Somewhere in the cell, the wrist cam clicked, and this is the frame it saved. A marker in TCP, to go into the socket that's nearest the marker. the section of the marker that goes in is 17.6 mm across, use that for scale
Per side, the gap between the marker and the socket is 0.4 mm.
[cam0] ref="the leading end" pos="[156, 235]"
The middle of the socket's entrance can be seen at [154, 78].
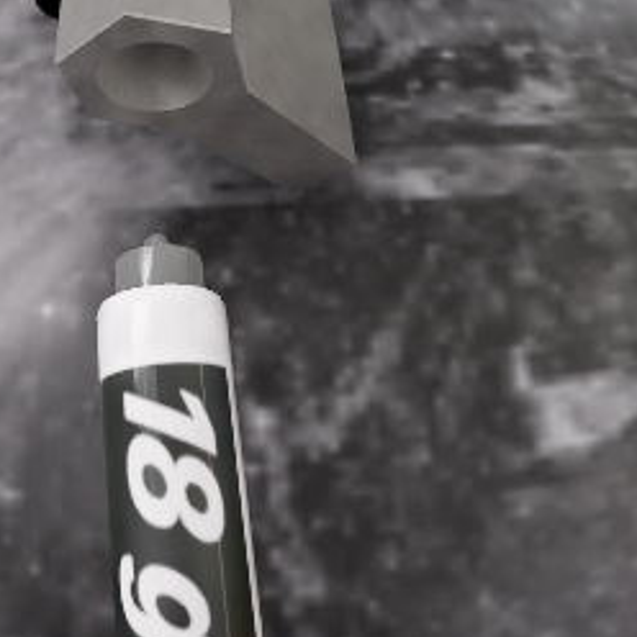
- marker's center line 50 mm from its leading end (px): [186, 594]
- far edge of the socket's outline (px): [154, 111]
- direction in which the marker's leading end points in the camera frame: [-0.10, -0.86, 0.51]
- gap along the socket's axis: 26.6 mm
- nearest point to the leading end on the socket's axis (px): [154, 230]
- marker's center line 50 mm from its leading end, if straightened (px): [161, 595]
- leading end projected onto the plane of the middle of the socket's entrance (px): [155, 85]
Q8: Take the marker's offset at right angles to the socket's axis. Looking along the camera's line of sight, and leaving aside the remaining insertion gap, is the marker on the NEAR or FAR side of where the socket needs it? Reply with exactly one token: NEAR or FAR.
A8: FAR
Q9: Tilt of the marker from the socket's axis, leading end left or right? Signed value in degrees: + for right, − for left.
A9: -3
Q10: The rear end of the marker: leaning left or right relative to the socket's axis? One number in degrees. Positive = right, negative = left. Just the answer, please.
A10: 3
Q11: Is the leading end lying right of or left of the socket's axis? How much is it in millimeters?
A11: right, 0.2 mm
